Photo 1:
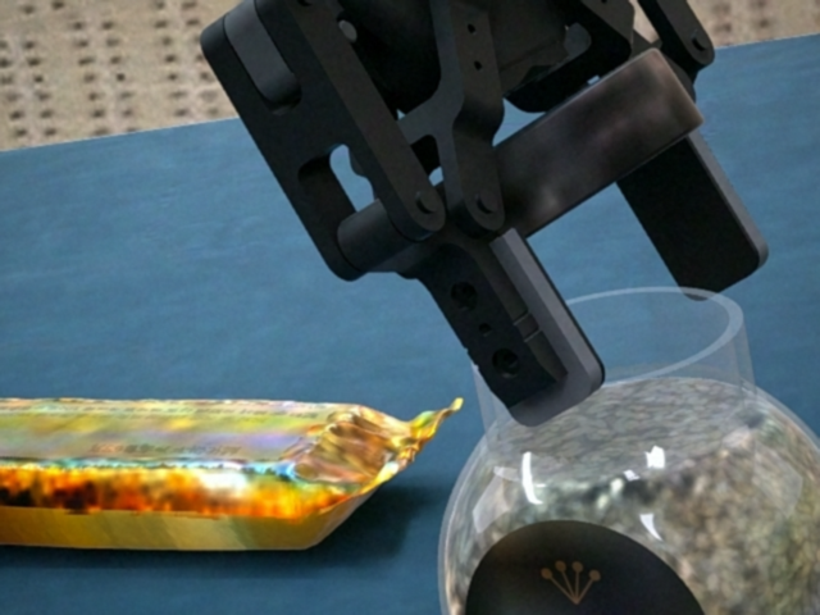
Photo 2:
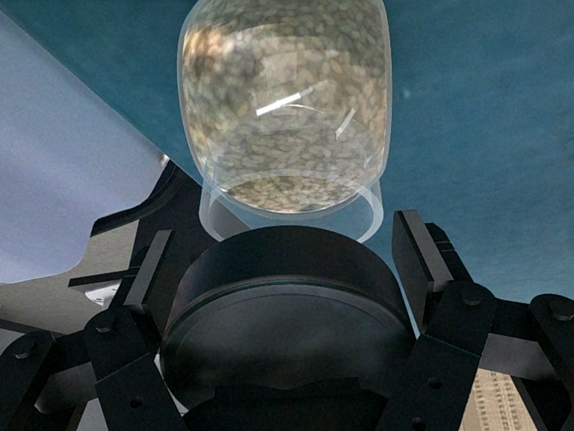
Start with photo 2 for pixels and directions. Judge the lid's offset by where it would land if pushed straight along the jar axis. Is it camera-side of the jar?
Yes.

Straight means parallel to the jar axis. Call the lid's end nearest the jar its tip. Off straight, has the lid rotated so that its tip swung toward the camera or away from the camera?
Away from the camera

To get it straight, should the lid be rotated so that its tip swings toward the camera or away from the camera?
Toward the camera

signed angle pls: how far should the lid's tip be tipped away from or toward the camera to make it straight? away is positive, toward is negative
-27.5°
